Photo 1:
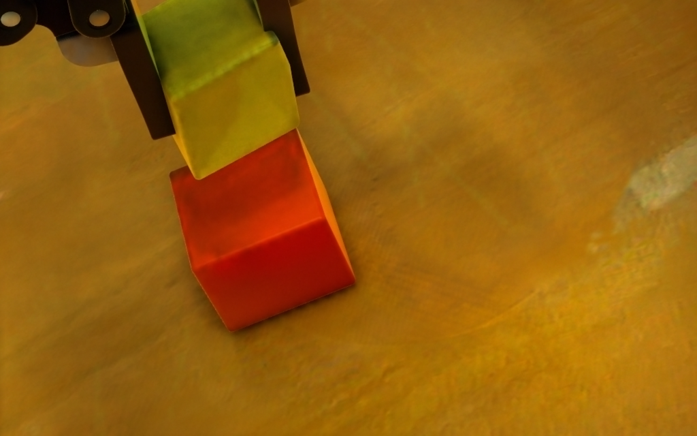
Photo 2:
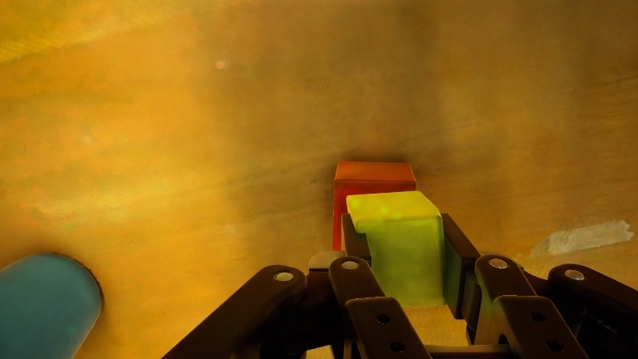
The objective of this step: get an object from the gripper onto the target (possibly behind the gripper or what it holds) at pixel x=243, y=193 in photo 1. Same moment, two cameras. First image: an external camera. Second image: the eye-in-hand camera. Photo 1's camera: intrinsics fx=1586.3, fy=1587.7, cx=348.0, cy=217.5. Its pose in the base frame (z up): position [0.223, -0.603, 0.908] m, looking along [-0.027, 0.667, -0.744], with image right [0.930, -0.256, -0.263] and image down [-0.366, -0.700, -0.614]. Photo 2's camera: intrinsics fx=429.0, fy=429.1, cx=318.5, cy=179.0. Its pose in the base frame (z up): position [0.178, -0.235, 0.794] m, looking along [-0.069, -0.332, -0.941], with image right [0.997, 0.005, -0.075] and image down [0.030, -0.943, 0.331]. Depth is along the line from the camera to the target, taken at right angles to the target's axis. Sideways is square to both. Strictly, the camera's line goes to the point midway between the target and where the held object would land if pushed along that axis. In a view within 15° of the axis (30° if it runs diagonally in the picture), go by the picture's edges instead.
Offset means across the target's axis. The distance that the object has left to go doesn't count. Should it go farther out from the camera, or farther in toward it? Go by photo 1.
Farther in toward the camera, 4.9 mm.
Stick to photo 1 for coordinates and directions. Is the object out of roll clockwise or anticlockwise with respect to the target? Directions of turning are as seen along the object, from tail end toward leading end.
anticlockwise
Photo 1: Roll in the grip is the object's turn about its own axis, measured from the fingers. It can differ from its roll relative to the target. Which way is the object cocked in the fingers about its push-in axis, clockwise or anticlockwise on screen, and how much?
anticlockwise, 9°
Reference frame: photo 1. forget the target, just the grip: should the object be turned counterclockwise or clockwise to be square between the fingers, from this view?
clockwise
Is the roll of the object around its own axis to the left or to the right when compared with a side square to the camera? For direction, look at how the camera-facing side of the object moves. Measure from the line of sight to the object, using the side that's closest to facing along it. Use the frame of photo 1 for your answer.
right
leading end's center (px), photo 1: (227, 115)
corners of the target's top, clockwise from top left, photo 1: (164, 171), (294, 120), (328, 217), (191, 271)
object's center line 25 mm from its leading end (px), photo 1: (193, 44)
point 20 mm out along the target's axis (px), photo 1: (219, 143)
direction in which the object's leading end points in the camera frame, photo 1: [0.27, 0.63, 0.73]
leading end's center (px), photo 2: (387, 229)
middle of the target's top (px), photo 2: (372, 218)
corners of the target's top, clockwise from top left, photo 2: (333, 179), (417, 181), (410, 255), (331, 252)
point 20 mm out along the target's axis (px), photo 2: (375, 238)
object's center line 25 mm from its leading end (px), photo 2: (392, 260)
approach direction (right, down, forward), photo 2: [0.08, -0.33, 0.94]
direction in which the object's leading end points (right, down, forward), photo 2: [0.08, -0.31, 0.95]
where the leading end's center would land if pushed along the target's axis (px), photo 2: (383, 207)
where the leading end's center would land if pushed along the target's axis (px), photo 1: (255, 173)
